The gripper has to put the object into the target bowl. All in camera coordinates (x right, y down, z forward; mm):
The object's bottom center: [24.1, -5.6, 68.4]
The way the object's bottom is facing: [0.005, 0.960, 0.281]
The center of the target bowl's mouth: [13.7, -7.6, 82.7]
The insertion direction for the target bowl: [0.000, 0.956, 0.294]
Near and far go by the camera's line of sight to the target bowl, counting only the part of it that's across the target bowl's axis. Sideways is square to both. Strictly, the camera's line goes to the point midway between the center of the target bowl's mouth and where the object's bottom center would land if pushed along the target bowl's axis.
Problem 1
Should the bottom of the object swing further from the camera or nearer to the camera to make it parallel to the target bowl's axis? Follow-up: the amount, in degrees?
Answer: 1° further

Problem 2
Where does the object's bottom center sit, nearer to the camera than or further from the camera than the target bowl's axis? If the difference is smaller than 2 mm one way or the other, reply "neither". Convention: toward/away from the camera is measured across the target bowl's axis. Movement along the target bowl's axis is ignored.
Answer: nearer

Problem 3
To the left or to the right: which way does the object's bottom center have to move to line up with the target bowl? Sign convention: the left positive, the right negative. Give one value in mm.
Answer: 13.6

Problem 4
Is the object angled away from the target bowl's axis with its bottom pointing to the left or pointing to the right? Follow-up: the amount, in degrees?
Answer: 0°
